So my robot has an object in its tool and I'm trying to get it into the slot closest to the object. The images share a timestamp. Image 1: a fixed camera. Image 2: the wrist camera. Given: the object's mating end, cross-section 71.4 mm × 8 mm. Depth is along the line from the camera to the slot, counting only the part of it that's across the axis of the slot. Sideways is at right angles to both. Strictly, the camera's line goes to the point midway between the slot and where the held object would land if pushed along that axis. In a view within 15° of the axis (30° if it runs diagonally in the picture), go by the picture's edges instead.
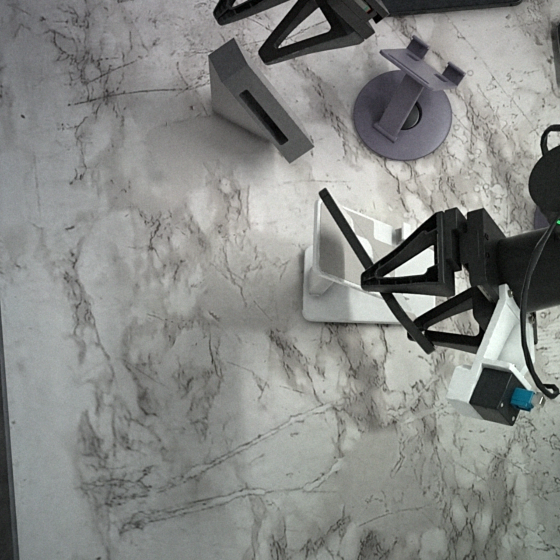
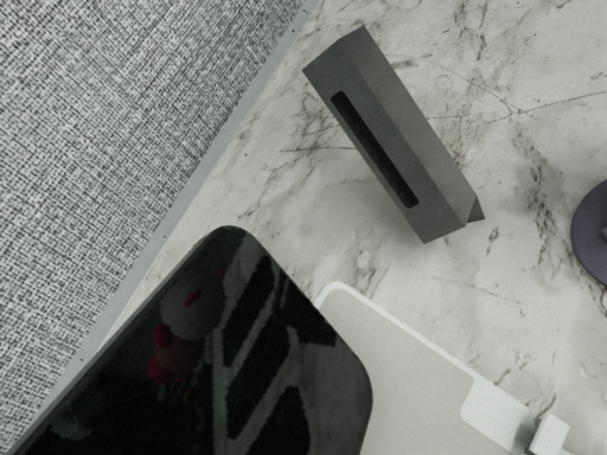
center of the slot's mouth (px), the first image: [264, 117]
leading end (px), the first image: [337, 208]
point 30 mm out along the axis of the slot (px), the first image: [275, 139]
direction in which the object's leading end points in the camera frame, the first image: [-0.38, -0.66, 0.65]
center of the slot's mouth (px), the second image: [375, 151]
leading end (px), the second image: [303, 303]
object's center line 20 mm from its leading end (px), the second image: [277, 353]
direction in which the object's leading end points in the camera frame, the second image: [0.34, -0.53, 0.77]
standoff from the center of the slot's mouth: 130.4 mm
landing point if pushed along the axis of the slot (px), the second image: [410, 145]
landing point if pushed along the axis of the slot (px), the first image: [285, 110]
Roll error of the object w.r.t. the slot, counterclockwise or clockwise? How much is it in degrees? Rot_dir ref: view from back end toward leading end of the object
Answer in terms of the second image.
1° clockwise
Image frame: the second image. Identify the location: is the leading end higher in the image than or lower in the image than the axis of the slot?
higher
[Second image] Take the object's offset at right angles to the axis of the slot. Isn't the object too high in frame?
Yes
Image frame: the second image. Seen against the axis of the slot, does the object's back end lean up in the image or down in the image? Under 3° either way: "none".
none
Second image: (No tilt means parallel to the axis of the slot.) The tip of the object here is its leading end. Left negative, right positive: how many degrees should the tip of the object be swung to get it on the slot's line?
5°
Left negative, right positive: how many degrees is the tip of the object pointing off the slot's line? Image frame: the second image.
-5°
